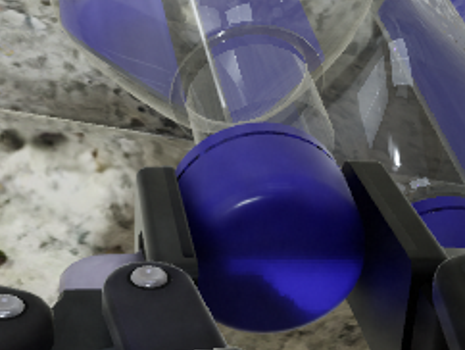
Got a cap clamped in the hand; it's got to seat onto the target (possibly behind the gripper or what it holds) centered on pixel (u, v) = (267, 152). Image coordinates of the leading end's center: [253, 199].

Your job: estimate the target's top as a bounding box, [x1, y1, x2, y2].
[200, 99, 335, 200]
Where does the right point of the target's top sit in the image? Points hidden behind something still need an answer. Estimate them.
[334, 132]
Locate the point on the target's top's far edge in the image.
[280, 197]
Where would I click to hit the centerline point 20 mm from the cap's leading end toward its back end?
[274, 268]
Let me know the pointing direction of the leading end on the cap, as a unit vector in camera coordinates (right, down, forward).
[-0.01, -0.50, 0.87]
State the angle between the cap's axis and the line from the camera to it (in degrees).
34°
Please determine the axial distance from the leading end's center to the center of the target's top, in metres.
0.0170 m
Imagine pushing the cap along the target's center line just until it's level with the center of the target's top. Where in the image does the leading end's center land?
[235, 137]
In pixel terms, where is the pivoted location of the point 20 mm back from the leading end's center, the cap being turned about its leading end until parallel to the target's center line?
[279, 286]
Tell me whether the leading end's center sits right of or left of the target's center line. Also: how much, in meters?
left, 0.0049 m
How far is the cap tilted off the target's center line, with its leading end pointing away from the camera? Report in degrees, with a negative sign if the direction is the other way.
12
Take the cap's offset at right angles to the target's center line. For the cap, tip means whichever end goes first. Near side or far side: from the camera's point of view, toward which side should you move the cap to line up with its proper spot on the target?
Far side
